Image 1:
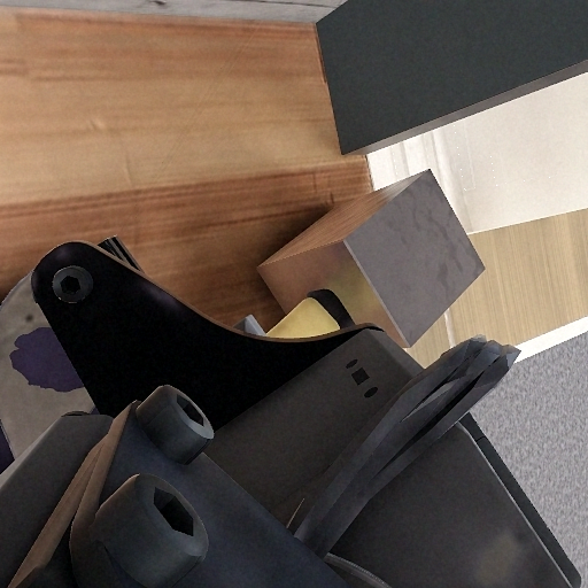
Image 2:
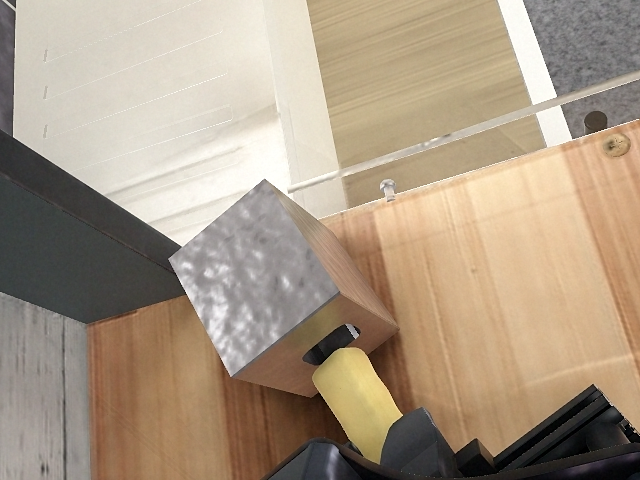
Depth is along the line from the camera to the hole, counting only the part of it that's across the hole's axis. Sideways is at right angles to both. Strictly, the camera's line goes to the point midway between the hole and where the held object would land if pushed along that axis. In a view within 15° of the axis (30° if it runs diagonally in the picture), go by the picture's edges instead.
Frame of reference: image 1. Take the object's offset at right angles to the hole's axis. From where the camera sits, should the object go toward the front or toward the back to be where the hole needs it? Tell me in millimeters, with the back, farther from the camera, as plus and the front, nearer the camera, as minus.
+1.1 mm

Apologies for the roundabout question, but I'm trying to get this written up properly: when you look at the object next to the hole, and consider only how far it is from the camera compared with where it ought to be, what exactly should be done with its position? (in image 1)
Move it farther from the camera

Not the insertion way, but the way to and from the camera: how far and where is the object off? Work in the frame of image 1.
1.1 mm too close to the camera

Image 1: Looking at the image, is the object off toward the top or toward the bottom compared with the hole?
It's off toward the top of the image.

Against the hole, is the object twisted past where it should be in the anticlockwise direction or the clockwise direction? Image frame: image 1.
anticlockwise

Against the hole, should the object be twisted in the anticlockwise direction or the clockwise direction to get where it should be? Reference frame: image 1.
clockwise
